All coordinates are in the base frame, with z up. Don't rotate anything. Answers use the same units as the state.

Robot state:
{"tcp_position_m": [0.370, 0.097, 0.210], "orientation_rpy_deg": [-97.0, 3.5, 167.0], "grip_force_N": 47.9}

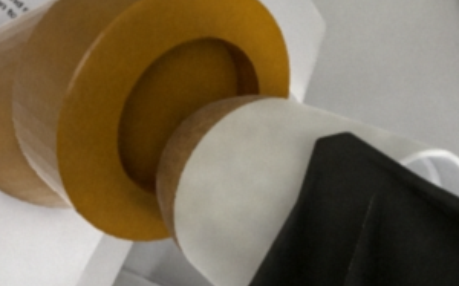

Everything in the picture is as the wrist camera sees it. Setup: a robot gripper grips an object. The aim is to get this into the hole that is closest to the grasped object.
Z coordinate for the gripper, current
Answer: 0.210

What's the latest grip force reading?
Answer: 47.9 N

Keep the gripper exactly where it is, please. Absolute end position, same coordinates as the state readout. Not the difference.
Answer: [0.370, 0.097, 0.210]
